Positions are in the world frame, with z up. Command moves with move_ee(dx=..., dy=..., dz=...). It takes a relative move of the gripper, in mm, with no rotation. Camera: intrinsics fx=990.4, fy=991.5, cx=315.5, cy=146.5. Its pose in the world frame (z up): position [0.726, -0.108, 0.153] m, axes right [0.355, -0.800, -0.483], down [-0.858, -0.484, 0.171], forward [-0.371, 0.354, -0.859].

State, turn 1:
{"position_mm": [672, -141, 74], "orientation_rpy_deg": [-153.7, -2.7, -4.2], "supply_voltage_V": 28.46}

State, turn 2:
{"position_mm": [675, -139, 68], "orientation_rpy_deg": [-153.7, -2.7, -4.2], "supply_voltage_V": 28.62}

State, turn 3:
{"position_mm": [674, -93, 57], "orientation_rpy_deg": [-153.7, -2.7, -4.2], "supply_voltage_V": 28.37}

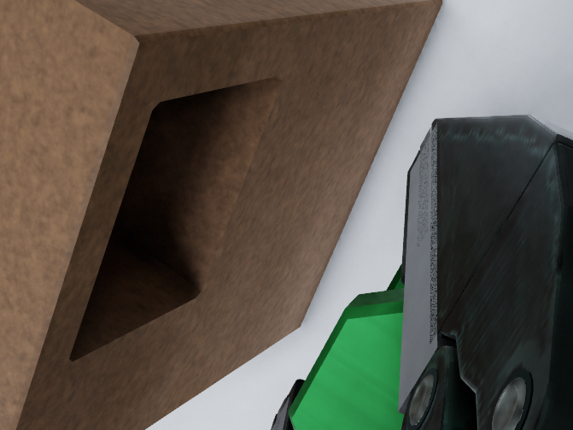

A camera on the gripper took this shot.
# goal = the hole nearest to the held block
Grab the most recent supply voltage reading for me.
28.37 V
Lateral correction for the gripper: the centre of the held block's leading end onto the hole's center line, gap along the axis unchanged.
move_ee(dx=-3, dy=0, dz=0)
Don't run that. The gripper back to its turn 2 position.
move_ee(dx=1, dy=-46, dz=11)
